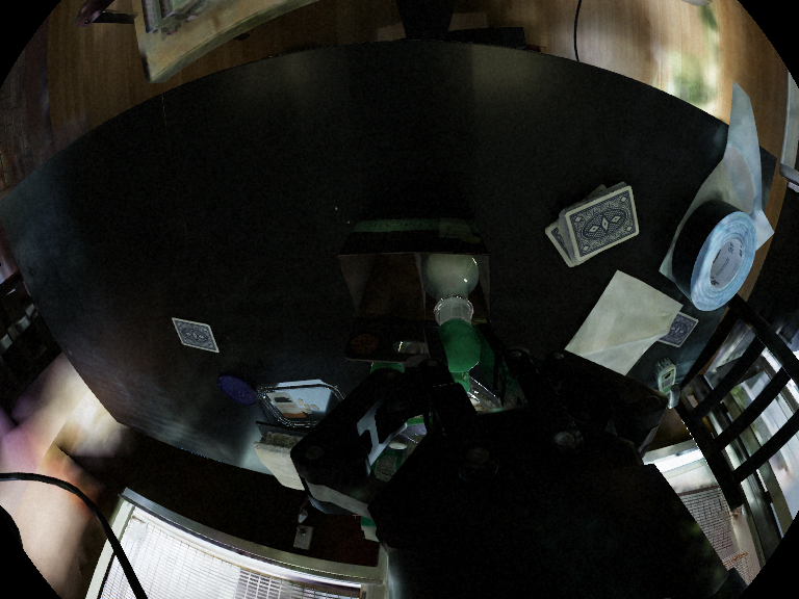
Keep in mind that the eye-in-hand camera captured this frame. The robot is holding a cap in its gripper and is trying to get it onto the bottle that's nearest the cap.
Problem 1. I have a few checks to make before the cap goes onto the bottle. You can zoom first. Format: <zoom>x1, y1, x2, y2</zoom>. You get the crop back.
<zoom>420, 270, 530, 380</zoom>
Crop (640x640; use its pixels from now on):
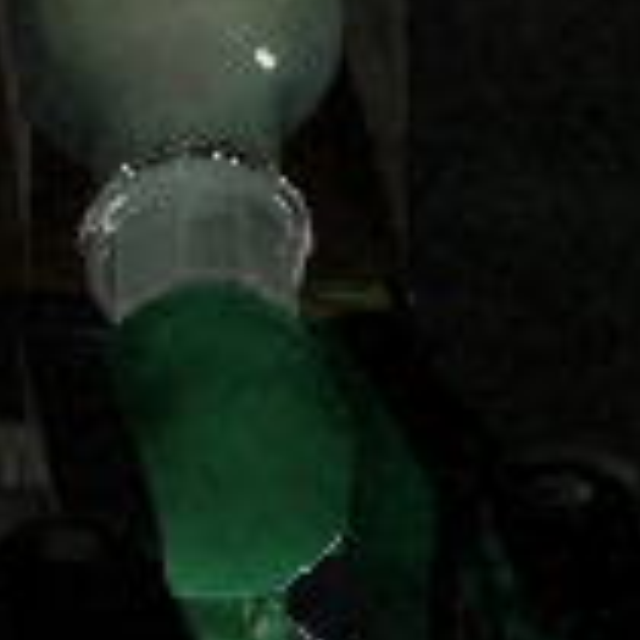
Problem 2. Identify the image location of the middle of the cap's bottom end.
(201, 393)
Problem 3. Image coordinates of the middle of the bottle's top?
(205, 342)
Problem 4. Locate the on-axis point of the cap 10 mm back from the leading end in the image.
(219, 449)
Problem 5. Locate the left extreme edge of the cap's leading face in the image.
(78, 414)
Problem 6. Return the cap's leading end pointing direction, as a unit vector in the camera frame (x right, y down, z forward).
[-0.03, -0.43, 0.90]
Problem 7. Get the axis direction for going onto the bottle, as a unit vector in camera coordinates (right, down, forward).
[0.08, -0.57, 0.82]
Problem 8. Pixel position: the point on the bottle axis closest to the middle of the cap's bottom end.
(212, 421)
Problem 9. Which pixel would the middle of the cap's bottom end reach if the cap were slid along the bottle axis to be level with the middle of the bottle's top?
(193, 314)
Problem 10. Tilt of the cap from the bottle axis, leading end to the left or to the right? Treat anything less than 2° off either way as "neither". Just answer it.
Left
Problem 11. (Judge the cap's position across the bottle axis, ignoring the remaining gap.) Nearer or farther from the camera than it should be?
nearer
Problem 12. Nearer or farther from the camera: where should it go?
farther
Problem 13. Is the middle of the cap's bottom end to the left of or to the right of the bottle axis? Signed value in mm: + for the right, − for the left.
-1
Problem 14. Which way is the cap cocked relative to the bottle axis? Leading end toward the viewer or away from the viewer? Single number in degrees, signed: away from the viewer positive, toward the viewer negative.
8
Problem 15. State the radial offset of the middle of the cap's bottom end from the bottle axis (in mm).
4
